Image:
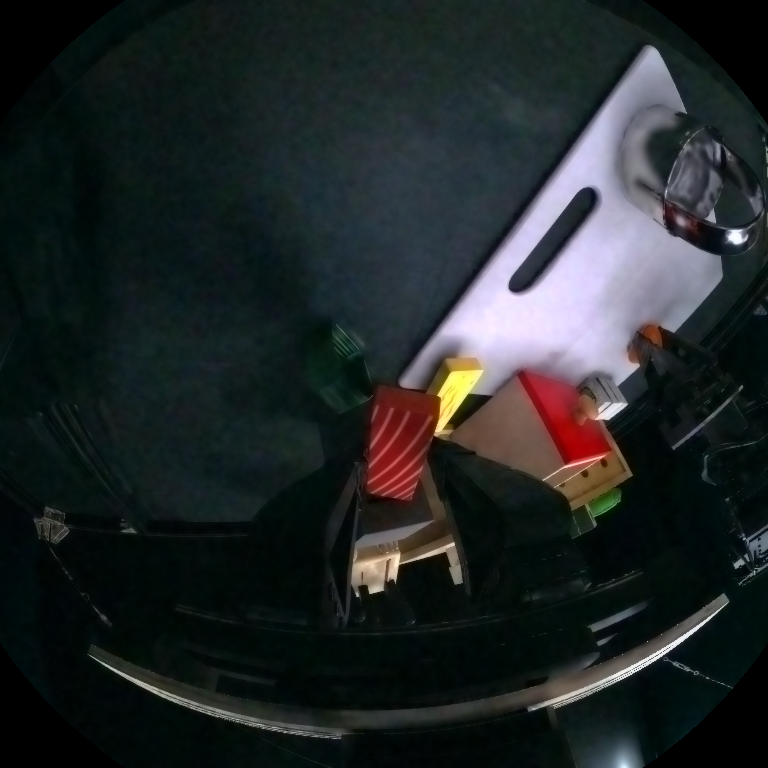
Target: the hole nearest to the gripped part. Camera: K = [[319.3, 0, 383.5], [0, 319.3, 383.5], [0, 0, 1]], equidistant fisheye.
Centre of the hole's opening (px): (386, 491)
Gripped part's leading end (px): (389, 488)
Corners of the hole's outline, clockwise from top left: (363, 484), (404, 479), (409, 497), (368, 504)
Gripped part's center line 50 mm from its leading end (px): (400, 439)
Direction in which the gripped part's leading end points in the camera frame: [-0.07, 0.69, 0.72]
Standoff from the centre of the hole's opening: 3.8 mm
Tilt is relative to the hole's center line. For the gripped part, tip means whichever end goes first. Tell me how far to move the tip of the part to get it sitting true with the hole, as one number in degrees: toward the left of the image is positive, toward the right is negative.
14°
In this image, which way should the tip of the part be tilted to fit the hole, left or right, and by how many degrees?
Left, 14 degrees
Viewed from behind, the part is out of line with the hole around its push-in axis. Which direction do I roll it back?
Counterclockwise
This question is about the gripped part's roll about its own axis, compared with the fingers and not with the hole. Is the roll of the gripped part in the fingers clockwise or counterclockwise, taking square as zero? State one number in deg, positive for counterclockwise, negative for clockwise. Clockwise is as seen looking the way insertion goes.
-13
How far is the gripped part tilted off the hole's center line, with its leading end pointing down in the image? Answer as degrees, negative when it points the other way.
3
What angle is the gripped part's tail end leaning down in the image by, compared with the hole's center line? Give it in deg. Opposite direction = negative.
-3
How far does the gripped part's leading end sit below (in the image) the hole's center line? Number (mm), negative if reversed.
-0.1
